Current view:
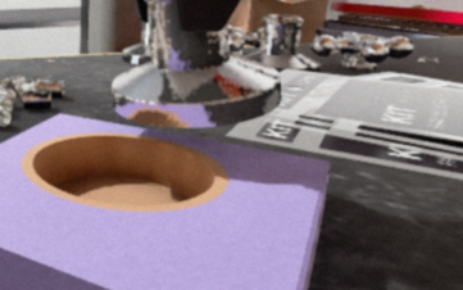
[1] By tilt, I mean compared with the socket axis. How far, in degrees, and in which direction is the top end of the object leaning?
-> 7° to the left

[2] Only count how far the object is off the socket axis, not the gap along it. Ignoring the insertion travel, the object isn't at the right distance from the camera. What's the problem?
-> It's too far from the camera.

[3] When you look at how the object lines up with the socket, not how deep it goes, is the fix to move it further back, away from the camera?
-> No

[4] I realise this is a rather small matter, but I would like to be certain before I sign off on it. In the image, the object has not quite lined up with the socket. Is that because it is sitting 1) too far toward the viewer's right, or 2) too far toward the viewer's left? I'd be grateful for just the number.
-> 1

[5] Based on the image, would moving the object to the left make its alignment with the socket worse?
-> No

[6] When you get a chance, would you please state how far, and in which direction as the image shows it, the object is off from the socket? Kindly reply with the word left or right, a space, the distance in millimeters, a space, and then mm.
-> right 22 mm

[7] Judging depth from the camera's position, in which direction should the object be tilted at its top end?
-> Away from the camera's position
